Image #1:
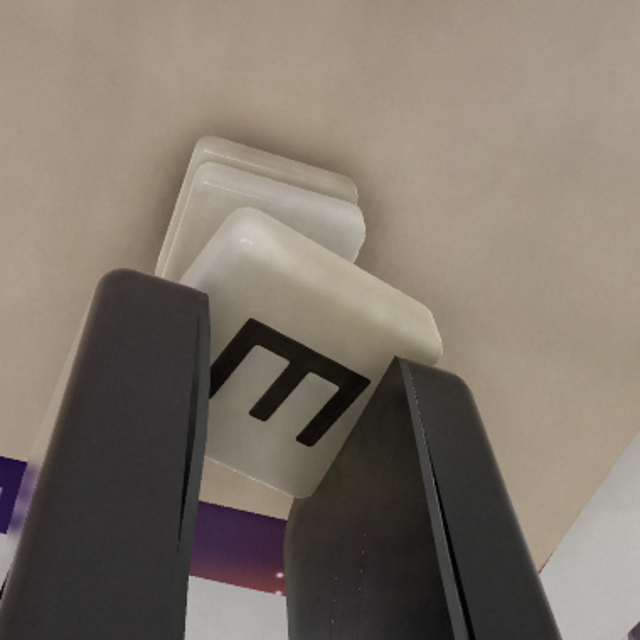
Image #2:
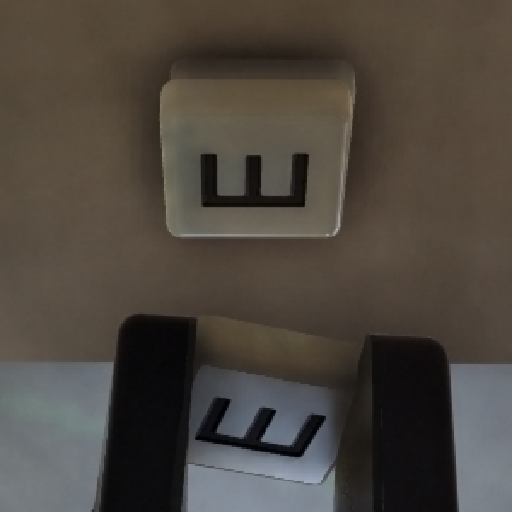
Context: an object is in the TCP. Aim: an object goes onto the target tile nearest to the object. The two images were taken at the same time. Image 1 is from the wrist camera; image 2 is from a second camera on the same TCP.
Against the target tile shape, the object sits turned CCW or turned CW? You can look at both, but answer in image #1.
CW
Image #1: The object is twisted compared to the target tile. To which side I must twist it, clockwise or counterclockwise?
Counterclockwise
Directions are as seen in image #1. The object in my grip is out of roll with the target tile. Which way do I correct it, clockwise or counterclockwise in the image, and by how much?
Counterclockwise, by 16°.
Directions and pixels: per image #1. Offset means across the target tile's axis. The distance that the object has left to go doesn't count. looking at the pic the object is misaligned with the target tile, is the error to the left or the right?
to the right
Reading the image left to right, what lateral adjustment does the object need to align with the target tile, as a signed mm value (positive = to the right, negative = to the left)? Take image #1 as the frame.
-1.6 mm
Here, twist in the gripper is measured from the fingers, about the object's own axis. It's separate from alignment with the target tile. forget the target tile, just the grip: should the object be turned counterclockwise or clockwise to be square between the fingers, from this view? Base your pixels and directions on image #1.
counterclockwise
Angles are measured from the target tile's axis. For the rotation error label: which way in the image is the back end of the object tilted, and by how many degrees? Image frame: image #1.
Right, 2°
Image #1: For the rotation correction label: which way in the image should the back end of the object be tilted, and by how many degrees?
Left, 2°
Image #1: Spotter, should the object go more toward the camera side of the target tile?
No
